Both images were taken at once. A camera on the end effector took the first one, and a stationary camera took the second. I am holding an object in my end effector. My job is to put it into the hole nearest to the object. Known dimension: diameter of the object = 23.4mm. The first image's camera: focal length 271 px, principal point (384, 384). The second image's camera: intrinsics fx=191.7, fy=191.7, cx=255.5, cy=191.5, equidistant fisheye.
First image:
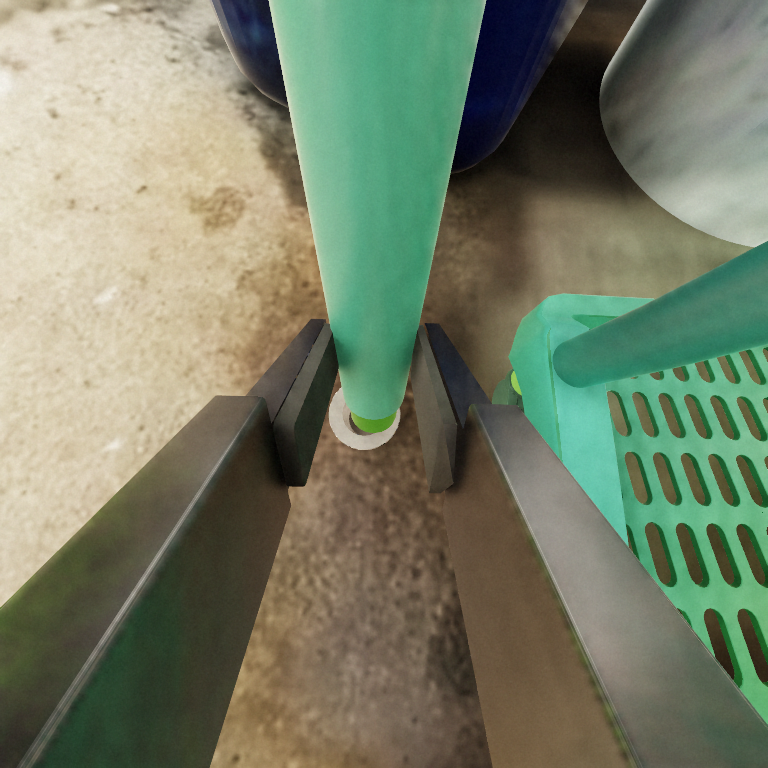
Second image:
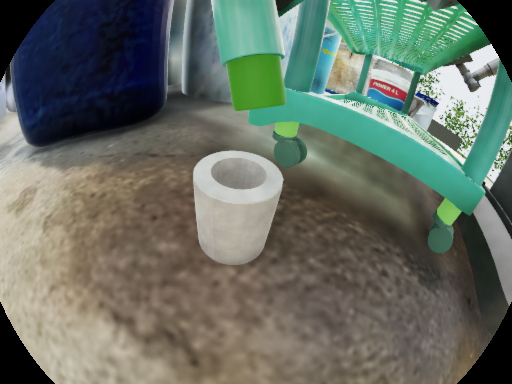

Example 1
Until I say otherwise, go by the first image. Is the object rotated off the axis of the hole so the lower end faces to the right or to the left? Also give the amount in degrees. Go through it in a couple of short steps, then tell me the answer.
Lower end at (373, 412)
50 mm back along its center line: (374, 336)
If it were straight, that would be at (373, 394)
The difference has a component of 0.5 px to the right
At about 3.67 px/mm, that's 0.5 / 3.67 = 0.1 mm
Its upper end leans asin(0.1 / 50) = 0° that way
Answer: 0°
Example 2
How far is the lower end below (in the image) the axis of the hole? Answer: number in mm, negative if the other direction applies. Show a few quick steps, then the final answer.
Lower end at (373, 412), hole at (364, 413)
Gap along the axis ≈ 28.2 mm
Pushed straight in, it lands at (373, 417)
Its miss has a component of 4.3 px toward the bottom of the picture
Scale that way ≈ 1.84 px/mm
Offset = 4.3 / 1.84 = 2.3 mm
Answer: 2.3
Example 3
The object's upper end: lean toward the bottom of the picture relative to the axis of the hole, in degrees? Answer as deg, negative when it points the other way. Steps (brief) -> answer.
Lower end at (373, 412)
50 mm back along its center line: (374, 336)
If it were straight, that would be at (373, 394)
The difference has a component of 60.4 px toward the top of the picture
At about 3.54 px/mm, that's 60.4 / 3.54 = 17.1 mm
Its upper end leans asin(17.1 / 50) = 20° that way, so its lower end points toward the bottom of the picture
Answer: -20
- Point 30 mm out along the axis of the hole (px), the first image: (362, 406)
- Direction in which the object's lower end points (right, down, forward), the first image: [-0.04, 0.52, 0.85]
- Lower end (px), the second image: (260, 106)
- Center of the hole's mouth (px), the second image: (239, 171)
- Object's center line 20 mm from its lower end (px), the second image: (252, 56)
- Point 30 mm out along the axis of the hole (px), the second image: (248, 102)
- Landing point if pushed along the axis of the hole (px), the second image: (250, 169)
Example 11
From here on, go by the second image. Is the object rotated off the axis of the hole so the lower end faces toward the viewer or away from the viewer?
Toward
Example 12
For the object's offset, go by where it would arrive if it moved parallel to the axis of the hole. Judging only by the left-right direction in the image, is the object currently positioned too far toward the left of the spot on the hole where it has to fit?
No
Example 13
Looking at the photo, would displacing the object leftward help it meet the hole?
Yes
